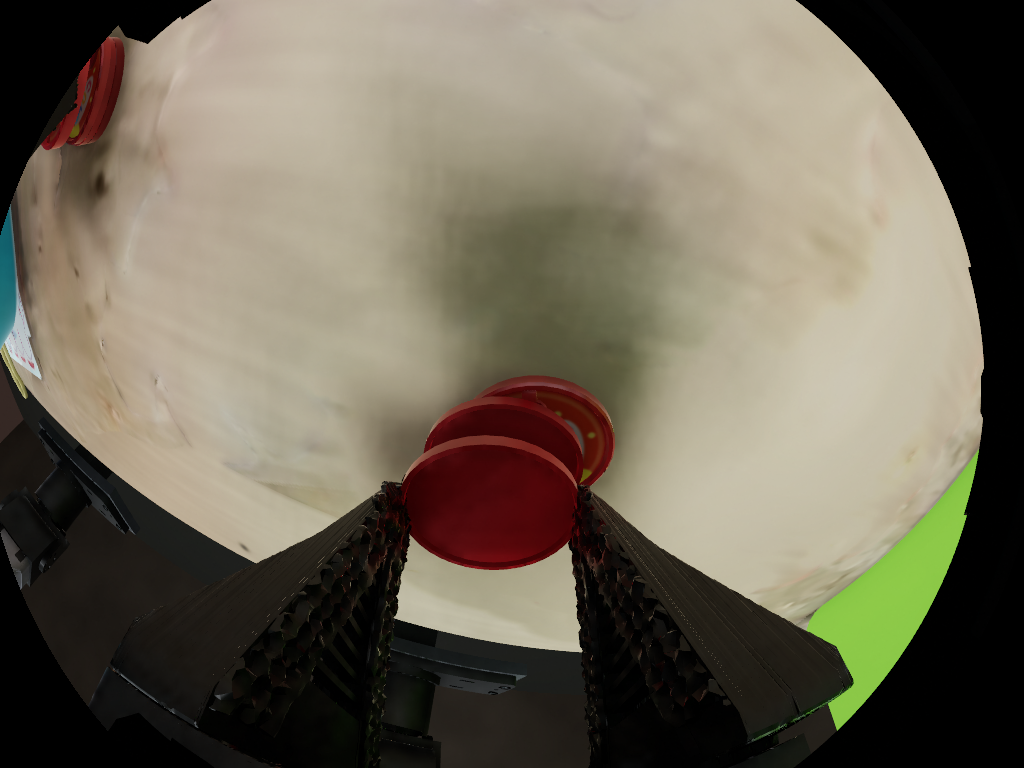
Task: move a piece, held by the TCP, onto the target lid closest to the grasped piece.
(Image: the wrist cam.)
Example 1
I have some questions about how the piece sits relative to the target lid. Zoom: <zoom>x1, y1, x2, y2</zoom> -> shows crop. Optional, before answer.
<zoom>330, 320, 630, 620</zoom>
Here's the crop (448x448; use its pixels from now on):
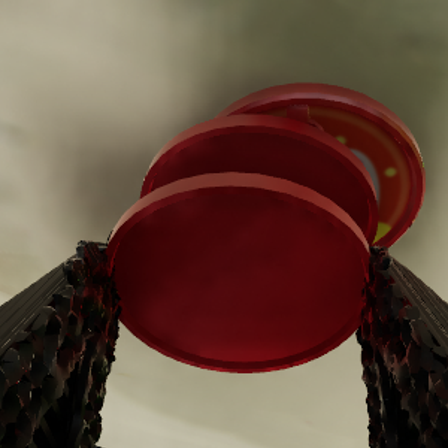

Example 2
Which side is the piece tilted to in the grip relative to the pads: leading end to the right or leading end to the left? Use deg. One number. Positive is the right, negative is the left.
0
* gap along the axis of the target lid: 15.3 mm
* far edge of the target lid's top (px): (247, 296)
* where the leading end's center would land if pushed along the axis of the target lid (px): (246, 222)
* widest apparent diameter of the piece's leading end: 266 px
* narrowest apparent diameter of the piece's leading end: 186 px
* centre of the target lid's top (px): (257, 224)

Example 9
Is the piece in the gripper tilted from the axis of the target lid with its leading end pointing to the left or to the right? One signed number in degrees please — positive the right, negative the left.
-3
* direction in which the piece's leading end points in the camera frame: [-0.01, -0.45, 0.90]

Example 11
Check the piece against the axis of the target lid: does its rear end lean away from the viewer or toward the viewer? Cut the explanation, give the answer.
toward

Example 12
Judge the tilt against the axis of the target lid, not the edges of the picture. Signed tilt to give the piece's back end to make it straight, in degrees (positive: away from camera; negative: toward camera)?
+5°

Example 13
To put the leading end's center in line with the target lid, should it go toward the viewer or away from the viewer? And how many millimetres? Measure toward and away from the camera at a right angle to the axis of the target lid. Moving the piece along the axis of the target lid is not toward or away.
0.1 mm away
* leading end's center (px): (238, 279)
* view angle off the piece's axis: 46 degrees
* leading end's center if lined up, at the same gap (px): (250, 281)
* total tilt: 6 degrees
